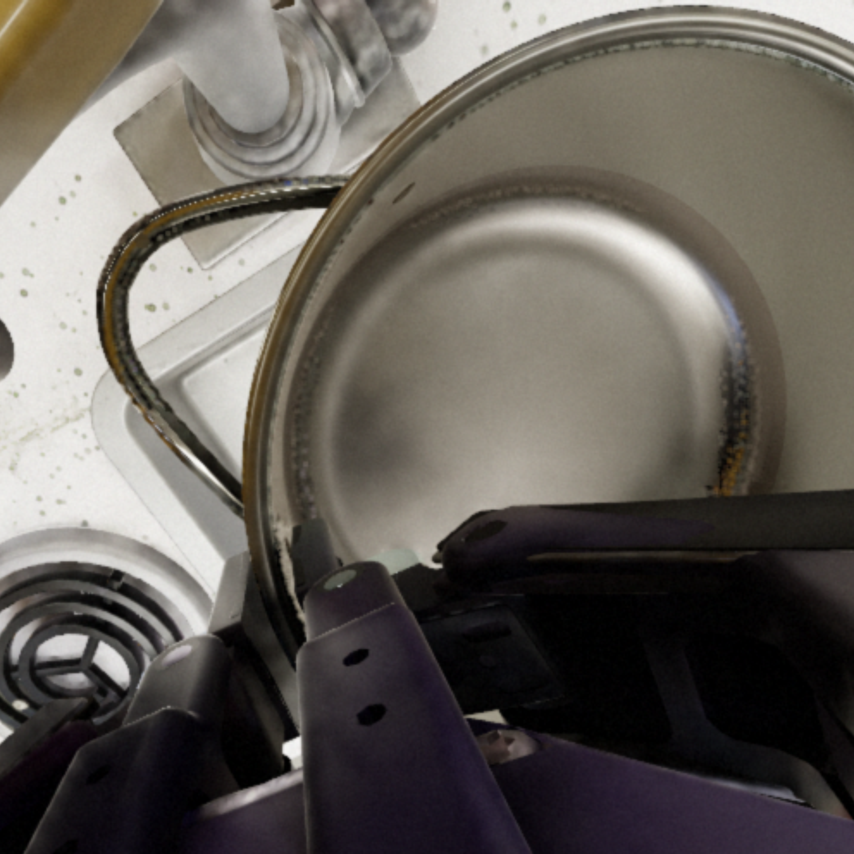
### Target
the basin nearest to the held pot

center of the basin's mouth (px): (443, 434)
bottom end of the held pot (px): (515, 445)
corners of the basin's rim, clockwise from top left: (109, 408), (640, 70), (757, 458), (311, 677)
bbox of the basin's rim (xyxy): [109, 70, 757, 677]
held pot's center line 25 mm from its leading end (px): (557, 455)
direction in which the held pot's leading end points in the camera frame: [-0.08, -0.24, 0.97]
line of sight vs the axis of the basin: 20°
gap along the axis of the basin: 111.5 mm
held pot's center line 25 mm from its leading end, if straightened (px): (547, 480)
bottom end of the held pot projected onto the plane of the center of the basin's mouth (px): (438, 360)

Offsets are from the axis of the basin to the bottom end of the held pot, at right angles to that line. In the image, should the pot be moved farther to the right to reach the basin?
Yes

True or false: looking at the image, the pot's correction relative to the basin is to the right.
True

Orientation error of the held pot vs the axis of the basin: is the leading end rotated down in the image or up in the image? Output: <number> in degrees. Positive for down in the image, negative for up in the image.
13

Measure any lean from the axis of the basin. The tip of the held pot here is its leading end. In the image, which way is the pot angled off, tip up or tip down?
Tip down

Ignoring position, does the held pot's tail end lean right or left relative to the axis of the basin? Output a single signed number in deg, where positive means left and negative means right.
-3

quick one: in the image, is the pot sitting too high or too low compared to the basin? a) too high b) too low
a

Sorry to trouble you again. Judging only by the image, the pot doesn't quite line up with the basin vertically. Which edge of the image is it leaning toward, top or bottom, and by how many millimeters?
Top, 30.4 mm
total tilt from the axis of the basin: 13°
